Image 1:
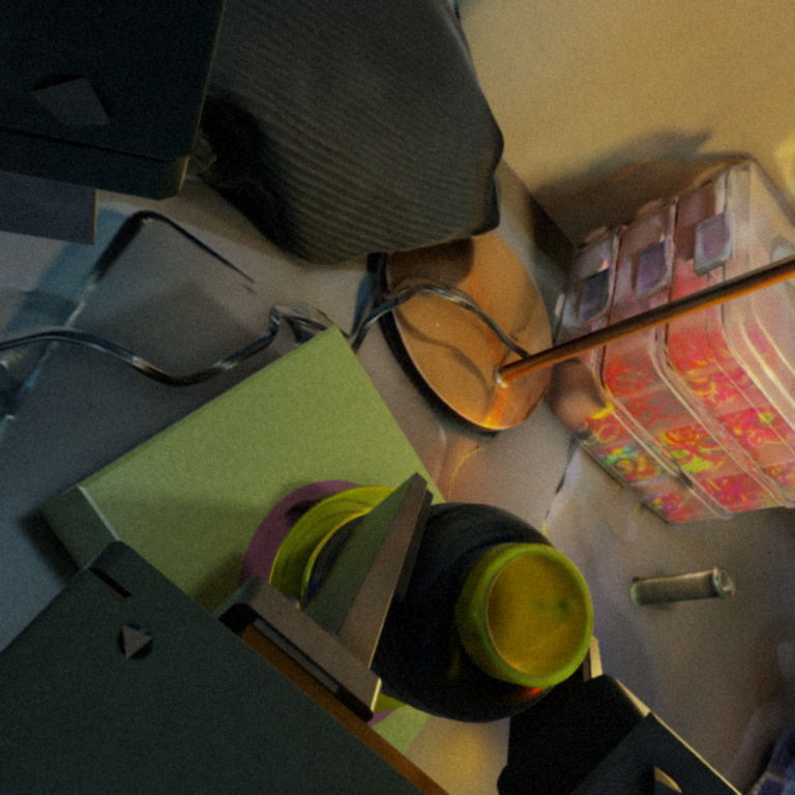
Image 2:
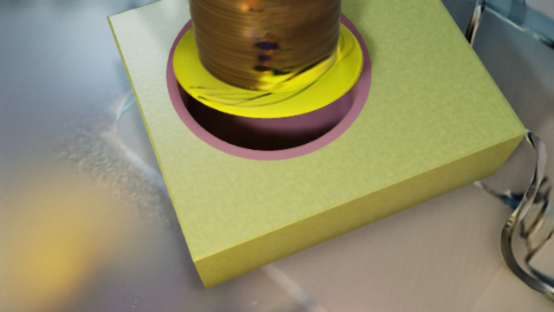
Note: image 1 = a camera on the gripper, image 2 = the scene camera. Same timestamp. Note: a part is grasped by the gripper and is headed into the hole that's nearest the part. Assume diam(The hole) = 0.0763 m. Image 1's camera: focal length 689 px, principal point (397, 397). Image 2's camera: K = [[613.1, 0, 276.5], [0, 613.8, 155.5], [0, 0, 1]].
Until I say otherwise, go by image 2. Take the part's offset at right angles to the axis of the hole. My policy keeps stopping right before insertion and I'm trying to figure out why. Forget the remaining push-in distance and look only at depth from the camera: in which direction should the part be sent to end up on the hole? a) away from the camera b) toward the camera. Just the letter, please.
a
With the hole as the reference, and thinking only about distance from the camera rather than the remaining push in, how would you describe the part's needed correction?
Further from the camera
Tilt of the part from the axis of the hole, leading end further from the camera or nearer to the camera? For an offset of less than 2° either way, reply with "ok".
Nearer
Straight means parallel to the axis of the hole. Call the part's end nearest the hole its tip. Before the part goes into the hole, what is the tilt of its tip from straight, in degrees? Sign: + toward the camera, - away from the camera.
+19°
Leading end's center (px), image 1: (375, 594)
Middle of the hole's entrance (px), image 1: (346, 599)
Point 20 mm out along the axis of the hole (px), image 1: (382, 595)
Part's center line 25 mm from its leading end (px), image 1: (404, 597)
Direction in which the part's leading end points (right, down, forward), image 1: [-0.38, 0.22, 0.90]
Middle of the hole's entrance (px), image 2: (268, 67)
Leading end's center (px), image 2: (268, 56)
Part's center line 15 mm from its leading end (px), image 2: (267, 23)
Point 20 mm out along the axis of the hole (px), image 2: (268, 38)
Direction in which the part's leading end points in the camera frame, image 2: [0.01, 0.71, 0.71]
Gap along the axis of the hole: 13 mm
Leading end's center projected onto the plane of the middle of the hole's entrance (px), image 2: (268, 74)
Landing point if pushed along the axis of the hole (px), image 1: (353, 597)
